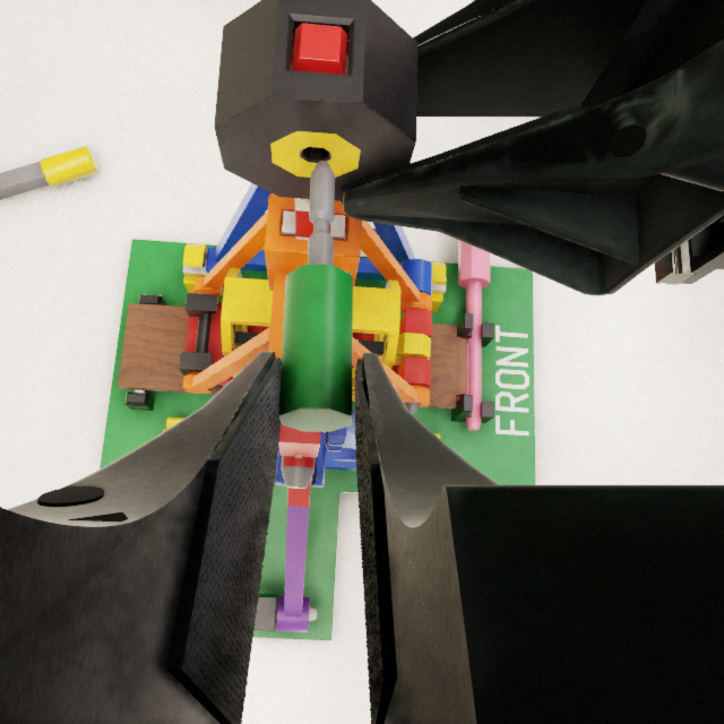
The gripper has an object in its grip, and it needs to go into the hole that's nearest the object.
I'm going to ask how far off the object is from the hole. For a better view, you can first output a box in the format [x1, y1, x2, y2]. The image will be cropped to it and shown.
[210, 100, 400, 290]
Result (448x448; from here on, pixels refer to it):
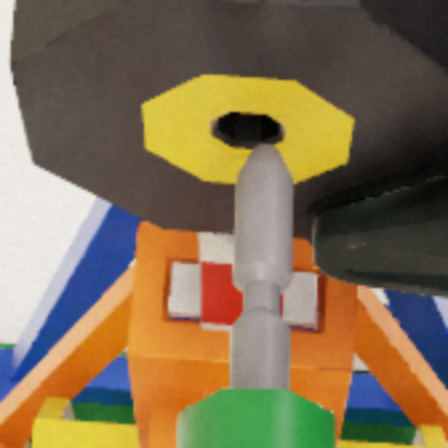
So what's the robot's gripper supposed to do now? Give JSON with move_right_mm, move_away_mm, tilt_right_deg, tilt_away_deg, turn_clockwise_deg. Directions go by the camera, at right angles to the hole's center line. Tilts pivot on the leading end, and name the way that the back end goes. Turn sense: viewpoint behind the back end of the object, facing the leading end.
{"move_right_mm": -2.0, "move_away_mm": 2.2, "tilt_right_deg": -1, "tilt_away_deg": 10, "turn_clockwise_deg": 0}
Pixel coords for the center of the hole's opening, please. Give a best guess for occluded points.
(248, 133)
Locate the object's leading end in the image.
(265, 151)
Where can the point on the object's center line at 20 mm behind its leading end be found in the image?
(261, 311)
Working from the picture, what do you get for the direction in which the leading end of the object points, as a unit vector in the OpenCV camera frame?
[0.00, -0.92, 0.40]
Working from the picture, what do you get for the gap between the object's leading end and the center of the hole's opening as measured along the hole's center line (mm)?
3.2
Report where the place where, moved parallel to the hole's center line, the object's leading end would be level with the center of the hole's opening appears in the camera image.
(267, 123)
